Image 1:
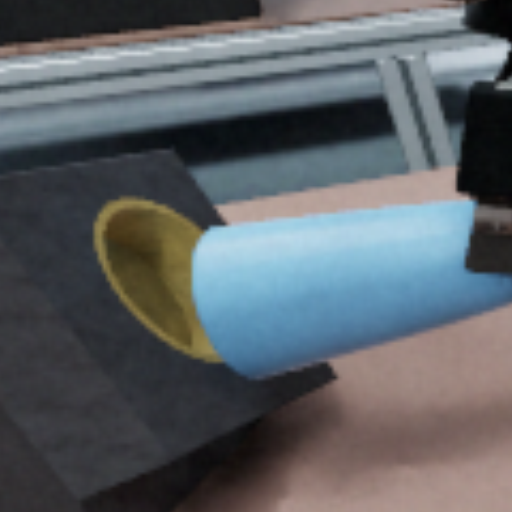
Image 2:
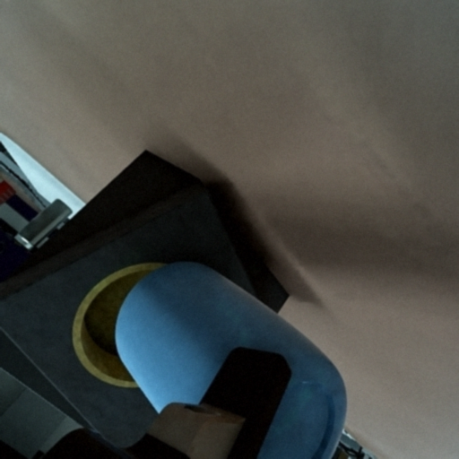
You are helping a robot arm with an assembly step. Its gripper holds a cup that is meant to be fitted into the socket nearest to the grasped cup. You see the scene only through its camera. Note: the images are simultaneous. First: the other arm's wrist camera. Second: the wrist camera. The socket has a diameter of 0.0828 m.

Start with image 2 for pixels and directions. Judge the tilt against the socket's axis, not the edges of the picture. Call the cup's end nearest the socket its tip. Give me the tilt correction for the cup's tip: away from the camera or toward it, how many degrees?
Toward the camera, 7°
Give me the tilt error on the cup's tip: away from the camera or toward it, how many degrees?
Away from the camera, 7°
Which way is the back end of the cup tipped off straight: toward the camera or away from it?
The back end is tipped toward the camera.
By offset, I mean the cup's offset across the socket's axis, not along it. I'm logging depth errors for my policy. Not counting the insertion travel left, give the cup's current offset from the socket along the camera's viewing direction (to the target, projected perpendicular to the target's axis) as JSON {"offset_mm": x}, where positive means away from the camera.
{"offset_mm": -4.6}
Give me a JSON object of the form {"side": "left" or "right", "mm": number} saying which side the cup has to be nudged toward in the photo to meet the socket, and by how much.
{"side": "left", "mm": 19.3}
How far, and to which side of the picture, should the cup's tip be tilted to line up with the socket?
12° to the right
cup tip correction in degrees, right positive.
12
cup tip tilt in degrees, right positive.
-12
